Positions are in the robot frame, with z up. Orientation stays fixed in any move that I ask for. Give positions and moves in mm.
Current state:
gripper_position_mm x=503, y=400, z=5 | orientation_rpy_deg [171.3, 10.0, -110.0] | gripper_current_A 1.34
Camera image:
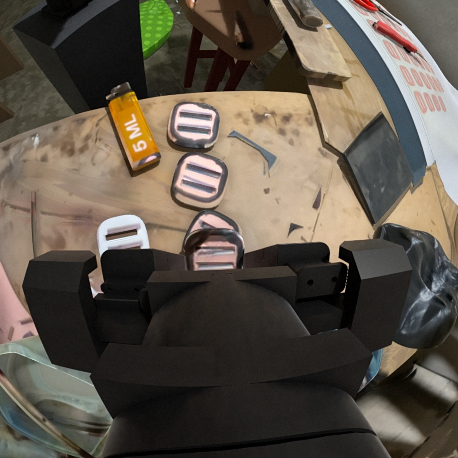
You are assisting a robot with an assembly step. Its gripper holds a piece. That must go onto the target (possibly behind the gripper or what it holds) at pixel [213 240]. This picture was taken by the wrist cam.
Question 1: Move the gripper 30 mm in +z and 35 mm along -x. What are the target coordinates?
x=468, y=400, z=35
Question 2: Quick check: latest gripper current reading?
1.34 A
